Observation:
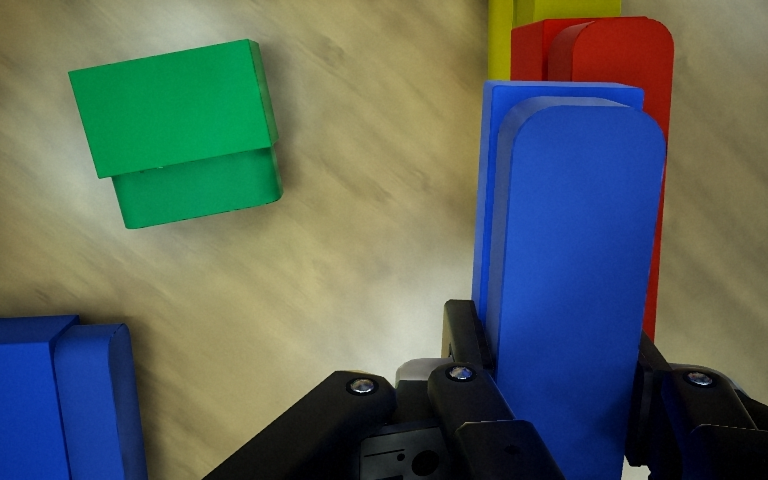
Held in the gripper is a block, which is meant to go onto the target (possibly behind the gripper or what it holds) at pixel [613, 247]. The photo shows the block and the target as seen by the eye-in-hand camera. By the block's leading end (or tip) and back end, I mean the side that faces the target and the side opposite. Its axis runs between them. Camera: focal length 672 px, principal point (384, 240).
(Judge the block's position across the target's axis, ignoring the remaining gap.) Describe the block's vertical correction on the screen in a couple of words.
Move it up
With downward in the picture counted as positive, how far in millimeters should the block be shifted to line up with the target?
-17.7 mm
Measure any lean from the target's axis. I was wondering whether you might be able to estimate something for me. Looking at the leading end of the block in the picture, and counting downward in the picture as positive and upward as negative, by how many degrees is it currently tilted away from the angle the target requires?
-2.9°
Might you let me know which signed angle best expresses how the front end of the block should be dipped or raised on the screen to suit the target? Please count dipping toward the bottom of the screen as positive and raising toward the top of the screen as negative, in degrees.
+2.9°
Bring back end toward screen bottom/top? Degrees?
Toward screen top, 2.9°
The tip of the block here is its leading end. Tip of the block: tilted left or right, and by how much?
Right by 6.2°
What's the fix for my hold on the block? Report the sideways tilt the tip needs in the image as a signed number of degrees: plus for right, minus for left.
-6.2°
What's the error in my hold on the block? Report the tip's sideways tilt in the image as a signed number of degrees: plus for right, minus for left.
6.2°
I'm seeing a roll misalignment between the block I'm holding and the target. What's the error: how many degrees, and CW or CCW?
2.7° CW
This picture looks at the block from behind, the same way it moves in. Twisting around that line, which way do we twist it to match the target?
Counterclockwise.
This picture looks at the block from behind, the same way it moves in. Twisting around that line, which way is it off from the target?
Clockwise.
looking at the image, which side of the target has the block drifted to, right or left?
left
